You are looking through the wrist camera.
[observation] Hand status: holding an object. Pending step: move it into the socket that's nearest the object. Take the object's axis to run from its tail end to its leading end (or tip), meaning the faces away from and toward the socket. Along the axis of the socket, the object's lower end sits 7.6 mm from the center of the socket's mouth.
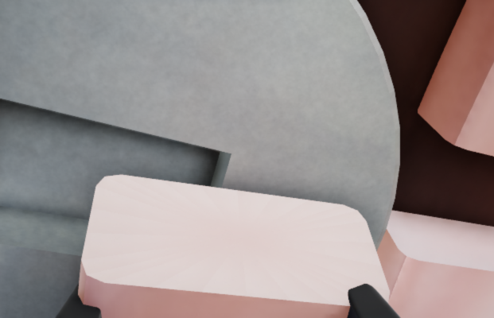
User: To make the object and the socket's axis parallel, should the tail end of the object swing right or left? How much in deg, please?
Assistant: Left, 1°
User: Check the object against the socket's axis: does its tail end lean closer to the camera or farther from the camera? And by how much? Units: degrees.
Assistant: Farther, 13°
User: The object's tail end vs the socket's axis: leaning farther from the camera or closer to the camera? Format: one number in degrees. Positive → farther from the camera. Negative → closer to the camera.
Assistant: 13
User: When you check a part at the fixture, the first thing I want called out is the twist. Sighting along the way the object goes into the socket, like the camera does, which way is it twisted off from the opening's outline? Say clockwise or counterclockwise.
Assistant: counterclockwise
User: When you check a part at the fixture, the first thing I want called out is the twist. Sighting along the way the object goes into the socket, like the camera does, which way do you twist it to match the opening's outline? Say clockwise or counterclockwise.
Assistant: clockwise
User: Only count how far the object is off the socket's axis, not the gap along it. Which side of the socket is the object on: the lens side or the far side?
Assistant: the far side
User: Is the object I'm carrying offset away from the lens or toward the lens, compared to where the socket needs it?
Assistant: It's offset away from the lens.
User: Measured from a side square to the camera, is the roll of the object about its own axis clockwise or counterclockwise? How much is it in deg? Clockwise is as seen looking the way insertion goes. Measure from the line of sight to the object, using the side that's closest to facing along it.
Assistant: Clockwise, 13°
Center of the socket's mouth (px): (92, 193)
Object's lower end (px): (220, 246)
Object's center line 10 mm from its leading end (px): (223, 298)
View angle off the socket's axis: 30°
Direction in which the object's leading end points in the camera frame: [-0.08, -0.62, 0.78]
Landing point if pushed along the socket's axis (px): (218, 221)
